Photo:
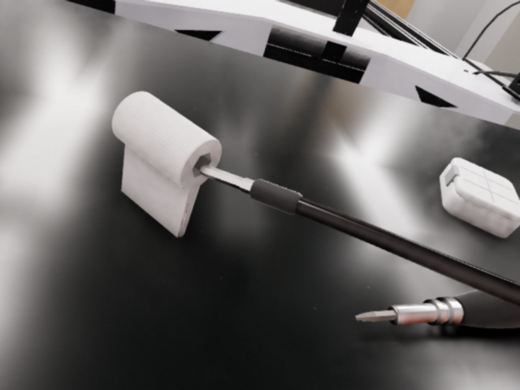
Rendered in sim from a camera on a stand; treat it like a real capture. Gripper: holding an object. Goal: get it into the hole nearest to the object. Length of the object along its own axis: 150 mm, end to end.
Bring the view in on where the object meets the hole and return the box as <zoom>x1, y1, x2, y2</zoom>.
<zoom>170, 130, 290, 250</zoom>
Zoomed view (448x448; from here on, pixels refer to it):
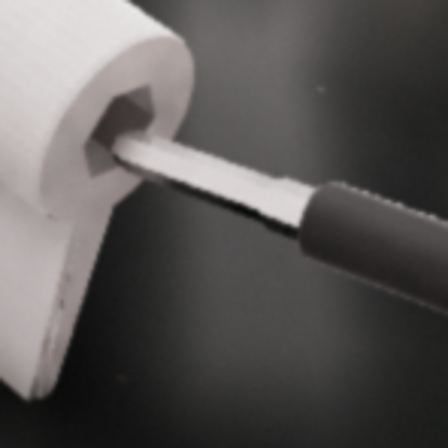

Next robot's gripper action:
Swing the object's back end 13° down in the image and 4° farther from the camera, pivoting on its leading end. Shift the object 2.6 mm farther from the camera. Then push it straight in.
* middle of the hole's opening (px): (120, 131)
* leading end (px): (120, 146)
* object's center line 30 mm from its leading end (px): (415, 257)
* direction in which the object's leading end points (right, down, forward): [-0.87, -0.33, 0.36]
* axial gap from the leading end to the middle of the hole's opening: 2.3 mm
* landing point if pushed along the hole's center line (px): (102, 132)
